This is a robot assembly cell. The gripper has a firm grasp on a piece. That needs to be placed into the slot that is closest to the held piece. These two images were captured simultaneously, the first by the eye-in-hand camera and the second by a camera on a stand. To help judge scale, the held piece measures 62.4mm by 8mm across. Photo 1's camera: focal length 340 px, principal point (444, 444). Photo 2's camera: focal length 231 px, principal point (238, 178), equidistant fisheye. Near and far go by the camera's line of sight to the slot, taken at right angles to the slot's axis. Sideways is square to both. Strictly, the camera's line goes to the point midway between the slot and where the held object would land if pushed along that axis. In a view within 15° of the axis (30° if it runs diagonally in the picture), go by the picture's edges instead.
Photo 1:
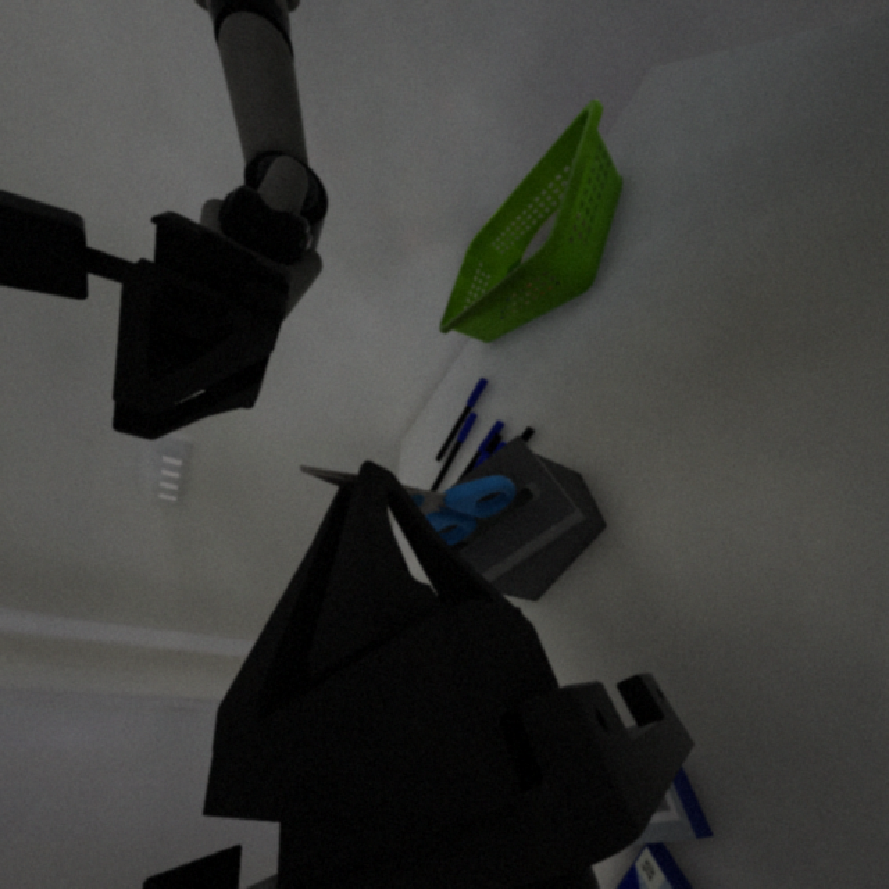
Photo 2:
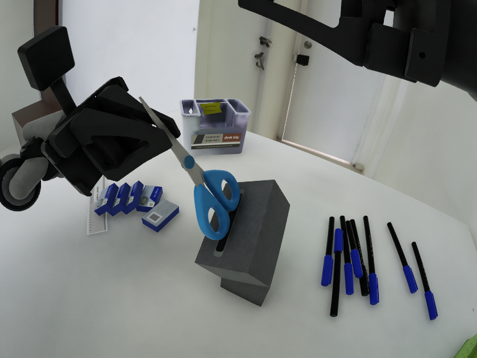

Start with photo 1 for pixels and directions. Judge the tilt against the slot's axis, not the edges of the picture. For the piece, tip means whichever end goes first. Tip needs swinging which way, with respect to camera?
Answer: Away from the camera.
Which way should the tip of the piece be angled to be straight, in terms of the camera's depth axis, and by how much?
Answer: Away from the camera, 5°
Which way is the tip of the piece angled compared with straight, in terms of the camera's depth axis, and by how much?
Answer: Toward the camera, 5°
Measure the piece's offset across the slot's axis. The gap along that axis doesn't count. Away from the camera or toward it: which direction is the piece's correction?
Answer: Toward the camera.
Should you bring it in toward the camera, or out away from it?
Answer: In toward the camera
